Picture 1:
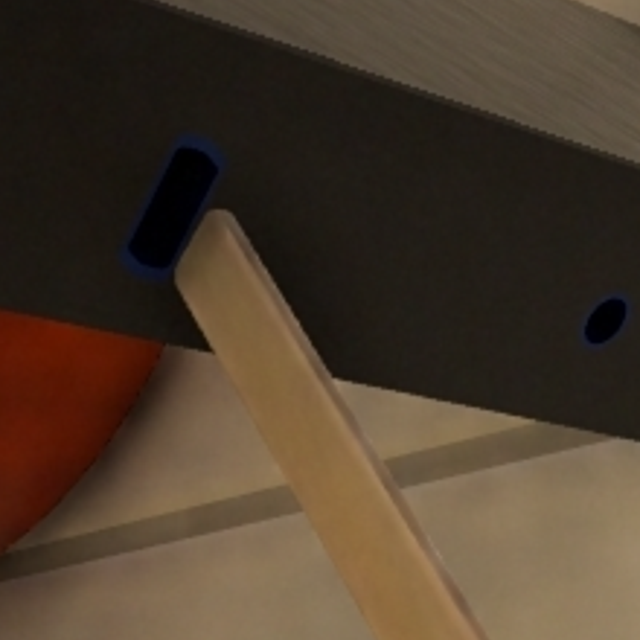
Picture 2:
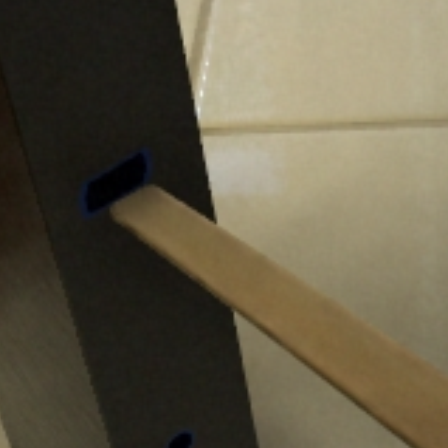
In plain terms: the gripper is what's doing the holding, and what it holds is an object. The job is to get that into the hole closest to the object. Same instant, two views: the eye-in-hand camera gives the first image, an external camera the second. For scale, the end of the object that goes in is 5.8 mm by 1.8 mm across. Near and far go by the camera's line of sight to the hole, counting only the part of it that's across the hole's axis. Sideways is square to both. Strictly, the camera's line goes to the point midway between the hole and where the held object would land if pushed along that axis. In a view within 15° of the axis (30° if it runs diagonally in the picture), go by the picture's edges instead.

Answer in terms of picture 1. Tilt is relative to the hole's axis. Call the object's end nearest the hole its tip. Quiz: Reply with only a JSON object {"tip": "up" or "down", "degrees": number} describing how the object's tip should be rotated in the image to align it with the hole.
{"tip": "down", "degrees": 11}
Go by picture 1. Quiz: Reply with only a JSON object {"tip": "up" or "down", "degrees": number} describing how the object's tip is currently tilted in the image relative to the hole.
{"tip": "up", "degrees": 11}
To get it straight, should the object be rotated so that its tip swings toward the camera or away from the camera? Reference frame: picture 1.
Toward the camera
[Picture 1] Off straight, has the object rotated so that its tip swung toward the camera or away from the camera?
Away from the camera
